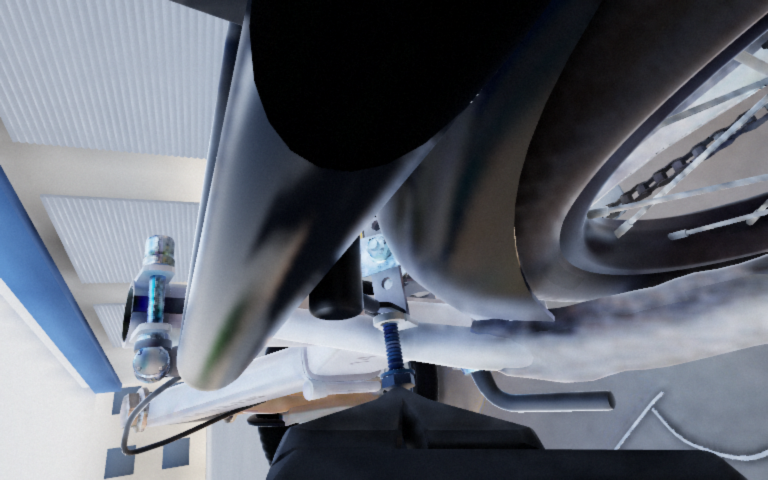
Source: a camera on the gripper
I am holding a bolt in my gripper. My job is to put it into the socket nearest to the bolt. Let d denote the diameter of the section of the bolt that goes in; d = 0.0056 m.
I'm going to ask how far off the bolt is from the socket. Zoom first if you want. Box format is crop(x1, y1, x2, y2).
crop(300, 280, 420, 400)
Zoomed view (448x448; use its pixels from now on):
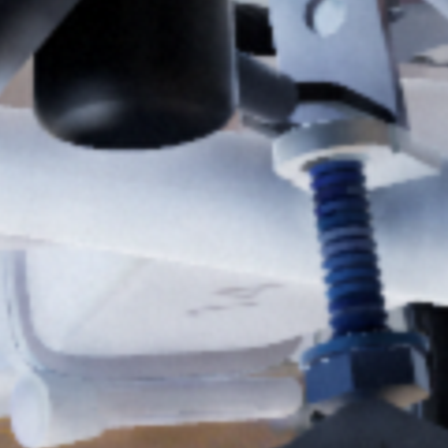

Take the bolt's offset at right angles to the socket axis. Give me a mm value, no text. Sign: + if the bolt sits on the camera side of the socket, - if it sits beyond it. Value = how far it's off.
7.4

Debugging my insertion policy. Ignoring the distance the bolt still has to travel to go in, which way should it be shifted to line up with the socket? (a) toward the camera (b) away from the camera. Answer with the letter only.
b
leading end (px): [335, 170]
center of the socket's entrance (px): [334, 162]
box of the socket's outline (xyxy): [299, 152, 369, 173]
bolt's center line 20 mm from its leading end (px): [367, 381]
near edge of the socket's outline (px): [333, 153]
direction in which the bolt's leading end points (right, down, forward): [-0.14, -0.85, 0.51]
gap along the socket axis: 2.7 mm
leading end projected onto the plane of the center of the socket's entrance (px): [331, 142]
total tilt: 4°
